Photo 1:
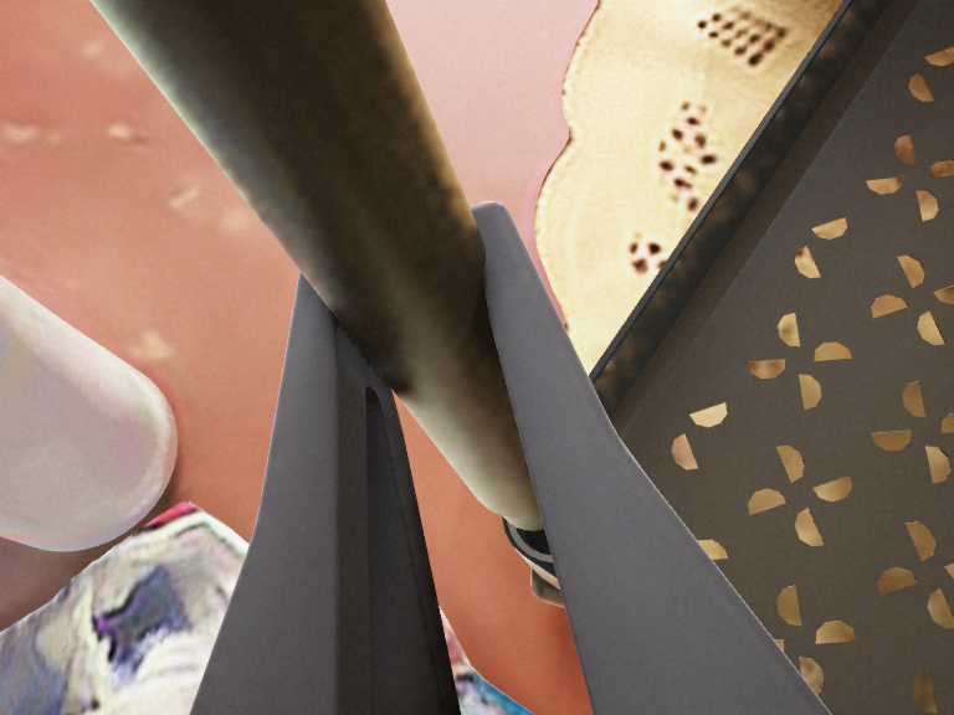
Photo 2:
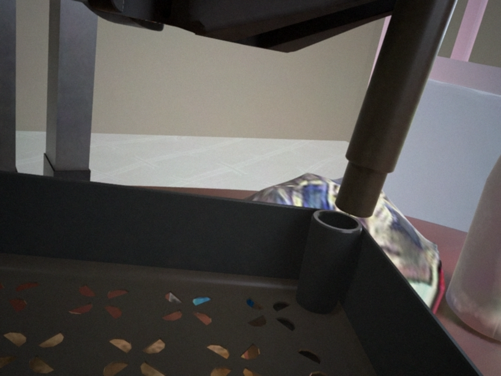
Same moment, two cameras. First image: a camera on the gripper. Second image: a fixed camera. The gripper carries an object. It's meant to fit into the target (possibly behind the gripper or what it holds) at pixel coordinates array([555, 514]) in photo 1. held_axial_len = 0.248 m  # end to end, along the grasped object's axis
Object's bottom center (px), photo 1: (534, 493)
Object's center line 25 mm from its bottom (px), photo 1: (511, 453)
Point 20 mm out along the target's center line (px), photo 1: (546, 489)
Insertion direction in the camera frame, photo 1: [0.13, 0.32, 0.94]
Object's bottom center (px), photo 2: (352, 209)
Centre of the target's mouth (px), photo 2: (337, 220)
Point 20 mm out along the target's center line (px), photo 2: (351, 166)
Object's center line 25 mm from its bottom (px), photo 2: (376, 141)
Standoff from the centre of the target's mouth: 5 mm
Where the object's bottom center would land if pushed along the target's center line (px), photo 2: (349, 221)
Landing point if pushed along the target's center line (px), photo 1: (536, 498)
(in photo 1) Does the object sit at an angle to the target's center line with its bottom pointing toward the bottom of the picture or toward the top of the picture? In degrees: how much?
2° down
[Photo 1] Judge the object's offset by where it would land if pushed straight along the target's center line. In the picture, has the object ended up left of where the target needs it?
Yes
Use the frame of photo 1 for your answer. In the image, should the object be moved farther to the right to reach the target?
Yes
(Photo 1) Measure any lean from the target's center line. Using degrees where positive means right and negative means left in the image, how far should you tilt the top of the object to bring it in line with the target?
3°
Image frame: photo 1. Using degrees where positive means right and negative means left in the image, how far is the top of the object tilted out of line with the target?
-3°
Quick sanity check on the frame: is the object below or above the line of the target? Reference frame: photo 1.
Above
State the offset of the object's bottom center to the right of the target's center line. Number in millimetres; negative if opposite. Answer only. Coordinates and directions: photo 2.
+4
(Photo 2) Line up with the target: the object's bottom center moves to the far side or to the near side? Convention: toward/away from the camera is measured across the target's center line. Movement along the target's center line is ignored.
Near side
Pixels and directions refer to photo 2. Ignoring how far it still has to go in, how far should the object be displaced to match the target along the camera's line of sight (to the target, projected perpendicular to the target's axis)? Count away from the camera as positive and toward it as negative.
-1 mm
